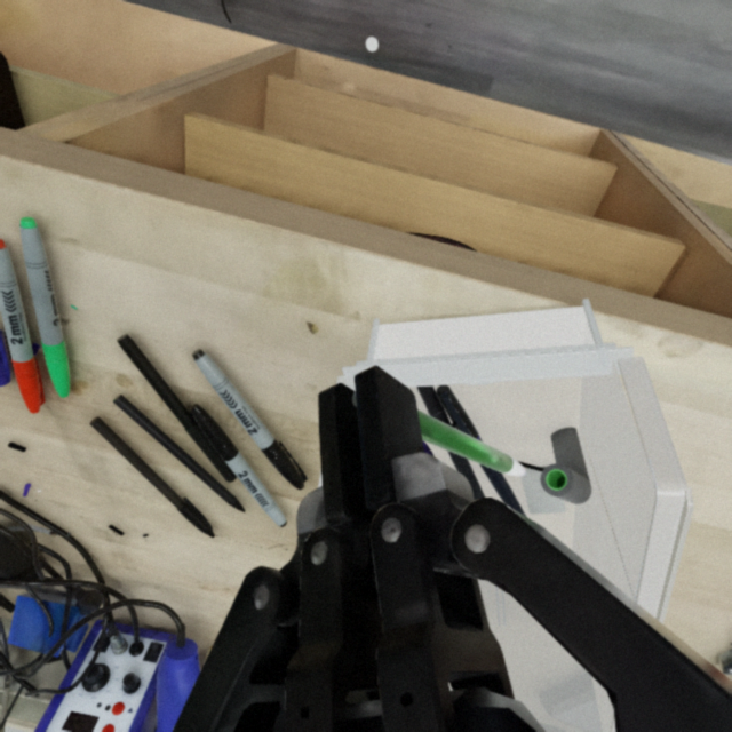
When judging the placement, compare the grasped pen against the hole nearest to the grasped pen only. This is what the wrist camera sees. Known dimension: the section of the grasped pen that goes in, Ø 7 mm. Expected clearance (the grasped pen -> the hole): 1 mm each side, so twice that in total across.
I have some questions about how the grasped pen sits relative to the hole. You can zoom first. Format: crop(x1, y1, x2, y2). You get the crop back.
crop(460, 390, 580, 510)
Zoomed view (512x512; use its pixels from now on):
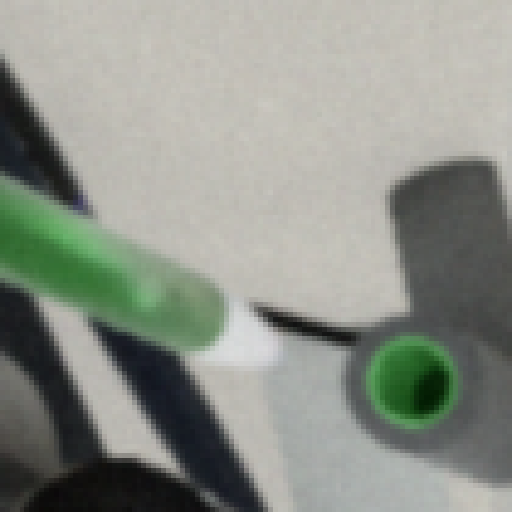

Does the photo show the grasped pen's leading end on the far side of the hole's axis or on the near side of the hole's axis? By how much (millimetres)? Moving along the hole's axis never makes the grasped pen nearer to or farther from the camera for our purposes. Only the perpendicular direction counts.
9.8 mm to the far side

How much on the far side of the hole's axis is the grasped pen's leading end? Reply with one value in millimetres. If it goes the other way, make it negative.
9.8

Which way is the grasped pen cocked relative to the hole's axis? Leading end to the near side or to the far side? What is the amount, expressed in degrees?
1° to the far side
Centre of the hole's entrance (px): (411, 382)
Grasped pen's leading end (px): (280, 355)
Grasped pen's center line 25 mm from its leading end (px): (209, 323)
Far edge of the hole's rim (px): (377, 366)
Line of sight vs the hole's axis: 17°
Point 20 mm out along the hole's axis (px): (361, 358)
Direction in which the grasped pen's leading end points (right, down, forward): [0.55, 0.30, 0.78]
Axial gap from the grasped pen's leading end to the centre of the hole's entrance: 16.6 mm
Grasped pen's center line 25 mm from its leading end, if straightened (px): (204, 322)
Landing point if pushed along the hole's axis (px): (325, 375)
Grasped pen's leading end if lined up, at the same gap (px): (370, 362)
